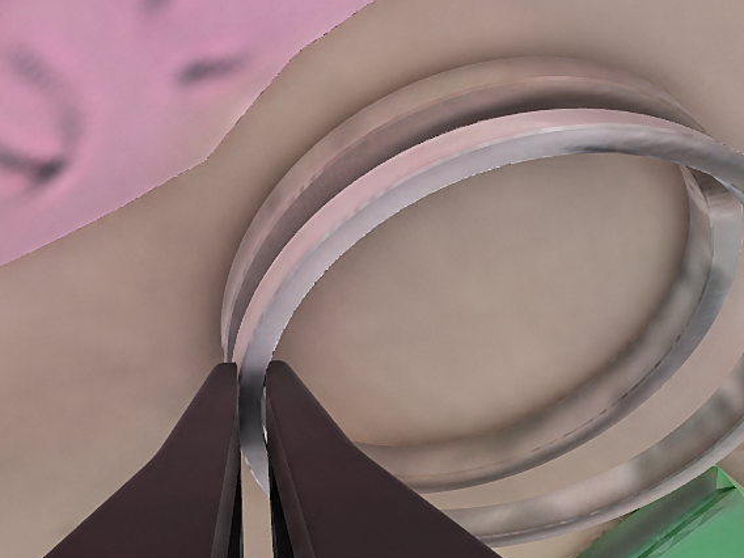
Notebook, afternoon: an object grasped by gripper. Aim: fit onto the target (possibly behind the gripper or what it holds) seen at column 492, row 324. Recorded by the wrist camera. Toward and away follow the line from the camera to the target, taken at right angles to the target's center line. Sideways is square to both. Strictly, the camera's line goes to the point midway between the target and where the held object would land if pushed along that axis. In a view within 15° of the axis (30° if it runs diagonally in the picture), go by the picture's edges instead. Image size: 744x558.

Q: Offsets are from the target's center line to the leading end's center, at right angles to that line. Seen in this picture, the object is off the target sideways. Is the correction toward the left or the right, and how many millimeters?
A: Toward the right, 1 mm
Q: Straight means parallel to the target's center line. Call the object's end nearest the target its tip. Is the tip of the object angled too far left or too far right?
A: Too far right
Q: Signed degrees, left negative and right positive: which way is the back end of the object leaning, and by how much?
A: -6°
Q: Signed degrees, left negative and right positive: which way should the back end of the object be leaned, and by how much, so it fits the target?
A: +6°
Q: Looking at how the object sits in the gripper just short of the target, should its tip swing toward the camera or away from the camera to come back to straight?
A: Its tip should swing 5° toward the camera.
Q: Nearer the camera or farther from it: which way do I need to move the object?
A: Farther from it.
